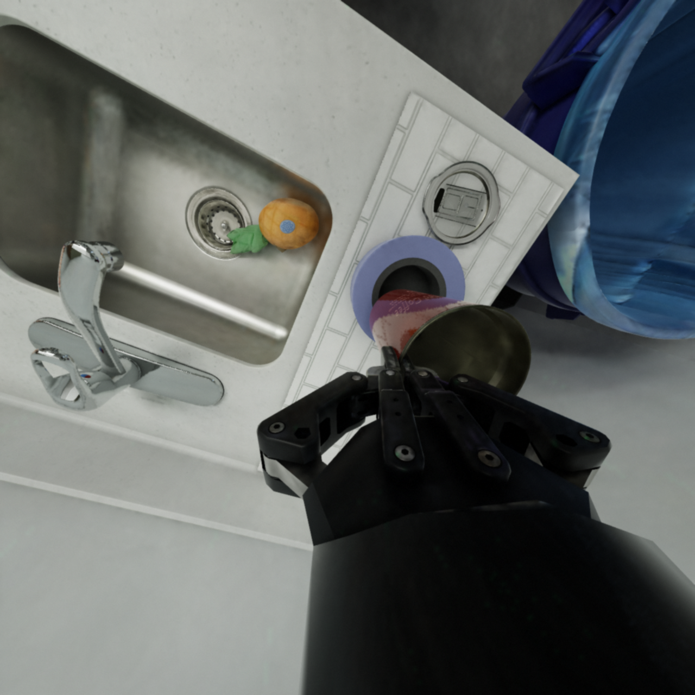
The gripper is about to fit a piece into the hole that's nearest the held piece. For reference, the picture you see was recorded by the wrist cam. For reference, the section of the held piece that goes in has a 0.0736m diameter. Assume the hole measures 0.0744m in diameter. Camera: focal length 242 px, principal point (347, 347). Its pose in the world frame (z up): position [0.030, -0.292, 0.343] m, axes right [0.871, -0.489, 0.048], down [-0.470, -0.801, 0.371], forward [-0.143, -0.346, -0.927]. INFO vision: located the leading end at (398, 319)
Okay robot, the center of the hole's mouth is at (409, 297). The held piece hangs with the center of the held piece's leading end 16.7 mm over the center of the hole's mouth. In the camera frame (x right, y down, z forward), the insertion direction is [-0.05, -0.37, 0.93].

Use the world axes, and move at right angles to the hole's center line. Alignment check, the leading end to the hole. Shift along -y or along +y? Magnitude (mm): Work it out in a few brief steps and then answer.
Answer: Move right ≈ 15.5 mm, along [0.87, -0.49, 0.00]
Move toward the bottom of the picture ≈ -22.0 mm, along [-0.49, -0.87, 0.00]
y: 15.5 × -0.49 + -22.0 × -0.87 = 11.5 mm
=> 11.5 mm +y
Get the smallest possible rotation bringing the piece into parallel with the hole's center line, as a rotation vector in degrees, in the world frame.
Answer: [-1, -3, 0]
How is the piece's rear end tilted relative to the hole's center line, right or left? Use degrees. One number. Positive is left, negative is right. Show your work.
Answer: Leading end at (398, 319)
50 mm back along its center line: (413, 331)
If it were straight, that would be at (410, 332)
The difference has a component of 2.5 px right
At about 1.01 px/mm, that's 2.5 / 1.01 = 2.5 mm
Its rear end leans asin(2.5 / 50) = 3° that way, so its leading end points left
=> -3
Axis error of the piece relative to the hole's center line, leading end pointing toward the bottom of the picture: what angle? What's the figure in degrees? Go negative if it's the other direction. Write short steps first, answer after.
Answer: Leading end at (398, 319)
50 mm back along its center line: (413, 331)
If it were straight, that would be at (410, 332)
The difference has a component of 0.8 px toward the top of the picture
At about 0.98 px/mm, that's 0.8 / 0.98 = 0.8 mm
Its rear end leans asin(0.8 / 50) = 1° that way, so its leading end points toward the bottom of the picture
=> 1
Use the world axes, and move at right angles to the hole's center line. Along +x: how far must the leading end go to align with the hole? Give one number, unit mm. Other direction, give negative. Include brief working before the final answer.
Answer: Move right ≈ 15.5 mm, along [0.87, -0.49, 0.00]
Move toward the bottom of the picture ≈ -22.0 mm, along [-0.49, -0.87, 0.00]
x: 15.5 × 0.87 + -22.0 × -0.49 = 24.3 mm
=> 24.3
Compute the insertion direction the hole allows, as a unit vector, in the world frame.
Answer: [0.00, 0.00, -1.00]
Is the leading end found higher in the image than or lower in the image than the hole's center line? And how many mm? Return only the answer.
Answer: 22.0 mm lower
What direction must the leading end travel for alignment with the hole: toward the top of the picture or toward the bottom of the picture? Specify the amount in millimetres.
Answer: 22.0 mm up
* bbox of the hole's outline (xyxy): [378, 265, 439, 327]
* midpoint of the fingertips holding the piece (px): (391, 358)
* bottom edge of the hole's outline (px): (406, 327)
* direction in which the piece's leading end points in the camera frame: [-0.10, -0.35, 0.93]
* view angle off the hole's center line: 20°
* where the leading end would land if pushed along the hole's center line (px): (395, 315)
